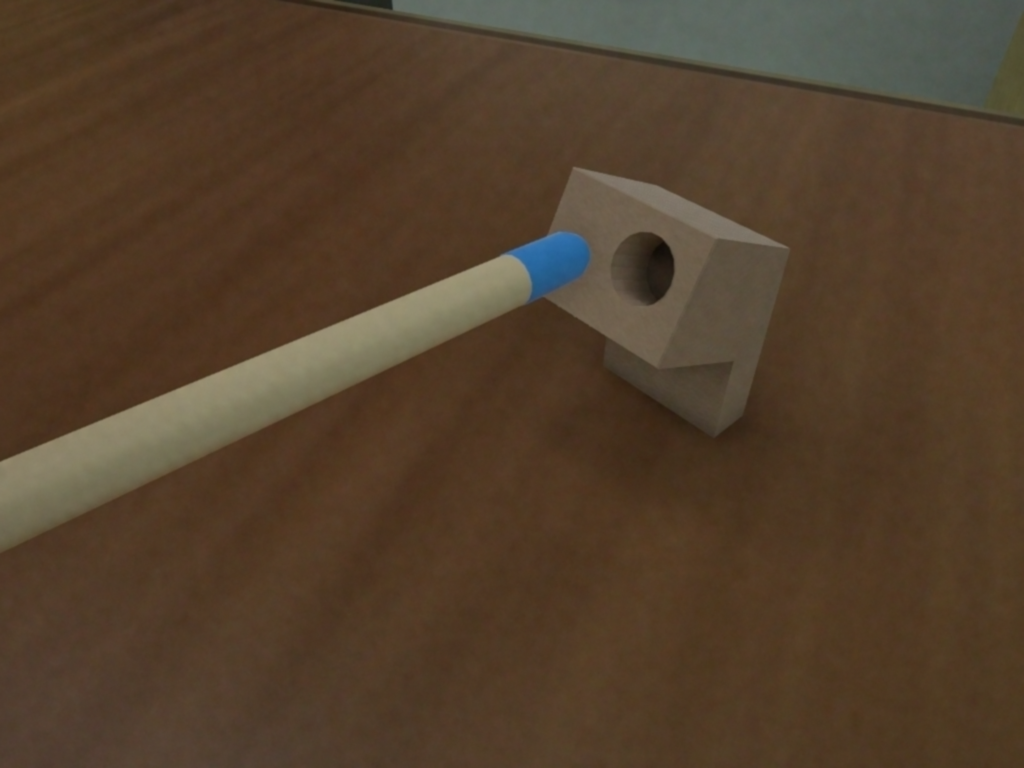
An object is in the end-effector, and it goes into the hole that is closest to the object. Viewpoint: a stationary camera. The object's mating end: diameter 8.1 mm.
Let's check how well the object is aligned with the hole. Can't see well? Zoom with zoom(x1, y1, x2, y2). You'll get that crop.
zoom(430, 70, 740, 380)
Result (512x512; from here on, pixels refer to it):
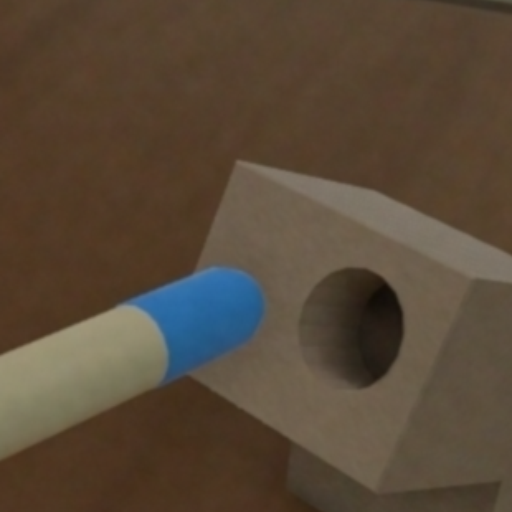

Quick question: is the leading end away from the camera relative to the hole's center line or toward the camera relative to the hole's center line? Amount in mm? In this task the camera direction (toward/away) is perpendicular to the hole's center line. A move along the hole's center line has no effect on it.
Toward, 2.0 mm

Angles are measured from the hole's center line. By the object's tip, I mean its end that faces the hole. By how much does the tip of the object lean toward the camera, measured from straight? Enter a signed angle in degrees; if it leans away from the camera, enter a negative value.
4°

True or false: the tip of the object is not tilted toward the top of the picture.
False

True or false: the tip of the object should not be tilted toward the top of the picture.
True
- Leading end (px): [240, 300]
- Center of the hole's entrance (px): [349, 329]
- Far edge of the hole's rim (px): [297, 325]
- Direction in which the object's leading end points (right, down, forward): [0.69, -0.38, 0.62]
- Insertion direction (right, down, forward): [0.65, -0.07, 0.75]

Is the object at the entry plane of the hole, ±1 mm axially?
No
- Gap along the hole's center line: 22.9 mm
